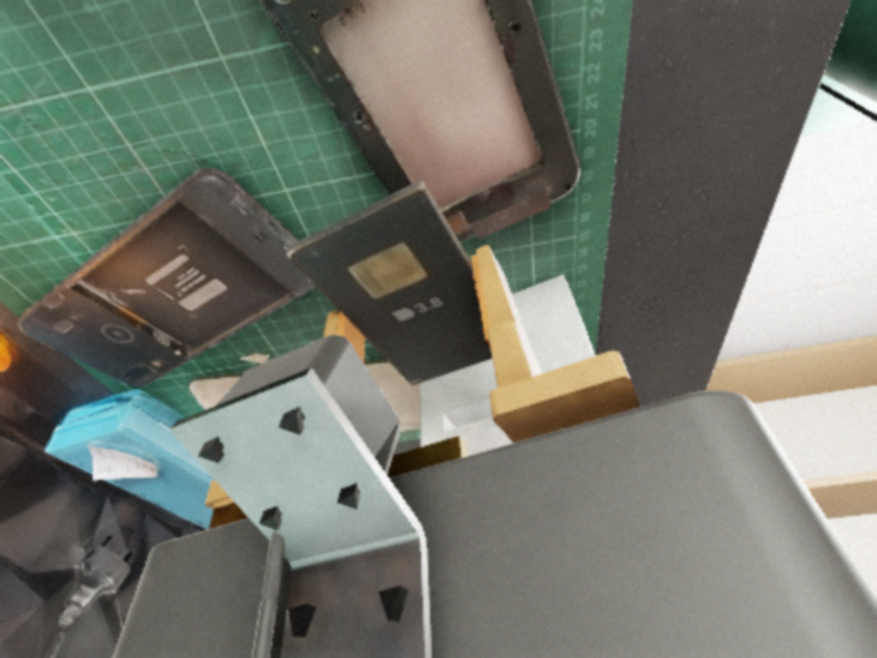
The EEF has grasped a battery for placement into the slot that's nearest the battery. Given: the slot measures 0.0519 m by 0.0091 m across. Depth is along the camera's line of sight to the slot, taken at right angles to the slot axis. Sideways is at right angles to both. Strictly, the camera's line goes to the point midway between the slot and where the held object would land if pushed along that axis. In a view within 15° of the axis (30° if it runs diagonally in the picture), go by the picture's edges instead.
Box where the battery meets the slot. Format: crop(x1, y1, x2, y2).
crop(340, 230, 640, 530)
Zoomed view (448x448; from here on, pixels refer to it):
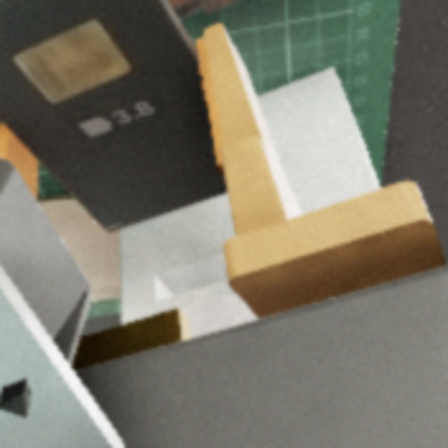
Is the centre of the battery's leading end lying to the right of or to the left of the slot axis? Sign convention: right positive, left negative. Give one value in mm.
-0.8
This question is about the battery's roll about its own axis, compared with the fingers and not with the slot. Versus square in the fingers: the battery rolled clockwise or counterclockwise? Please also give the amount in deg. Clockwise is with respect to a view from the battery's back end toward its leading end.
1° clockwise
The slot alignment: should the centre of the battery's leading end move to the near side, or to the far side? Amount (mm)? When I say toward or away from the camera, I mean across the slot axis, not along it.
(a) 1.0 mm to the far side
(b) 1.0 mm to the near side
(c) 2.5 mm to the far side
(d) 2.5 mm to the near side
d
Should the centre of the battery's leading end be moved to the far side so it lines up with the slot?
No
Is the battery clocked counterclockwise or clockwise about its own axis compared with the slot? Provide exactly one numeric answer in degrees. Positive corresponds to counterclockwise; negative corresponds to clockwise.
-1
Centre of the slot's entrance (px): (234, 263)
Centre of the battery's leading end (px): (184, 202)
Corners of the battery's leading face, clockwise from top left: (108, 222), (267, 167), (269, 180), (107, 234)
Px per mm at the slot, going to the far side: 2.8
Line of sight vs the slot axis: 37°
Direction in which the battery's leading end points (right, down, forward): [0.46, 0.60, 0.66]
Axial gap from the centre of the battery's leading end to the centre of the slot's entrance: 30.8 mm
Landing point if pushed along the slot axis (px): (228, 259)
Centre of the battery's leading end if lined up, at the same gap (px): (191, 206)
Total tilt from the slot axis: 1°
